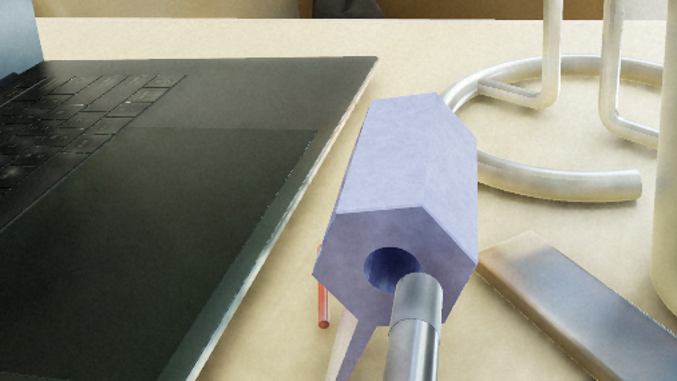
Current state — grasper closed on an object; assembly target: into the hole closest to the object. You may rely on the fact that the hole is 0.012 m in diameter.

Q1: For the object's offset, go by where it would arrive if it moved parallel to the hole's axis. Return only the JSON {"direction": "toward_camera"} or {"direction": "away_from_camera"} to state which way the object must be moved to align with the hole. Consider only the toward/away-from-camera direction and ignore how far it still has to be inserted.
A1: {"direction": "away_from_camera"}
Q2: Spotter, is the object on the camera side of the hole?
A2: Yes
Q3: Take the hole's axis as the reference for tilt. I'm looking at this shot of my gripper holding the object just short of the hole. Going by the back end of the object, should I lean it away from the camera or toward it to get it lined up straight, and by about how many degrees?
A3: Away from the camera, 5.5°
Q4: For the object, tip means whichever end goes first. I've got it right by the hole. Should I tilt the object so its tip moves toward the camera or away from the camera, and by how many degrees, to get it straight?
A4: Tip toward the camera, 5.5°
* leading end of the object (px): (419,289)
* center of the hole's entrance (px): (392,270)
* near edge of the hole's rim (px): (395,247)
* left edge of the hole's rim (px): (363,266)
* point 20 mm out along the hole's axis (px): (380,340)
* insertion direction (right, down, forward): [0.15, -0.46, 0.87]
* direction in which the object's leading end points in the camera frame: [0.14, -0.38, 0.92]
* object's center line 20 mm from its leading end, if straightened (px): (411,366)
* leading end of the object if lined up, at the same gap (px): (388,292)
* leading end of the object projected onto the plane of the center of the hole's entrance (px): (421,266)
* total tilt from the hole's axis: 5.5°
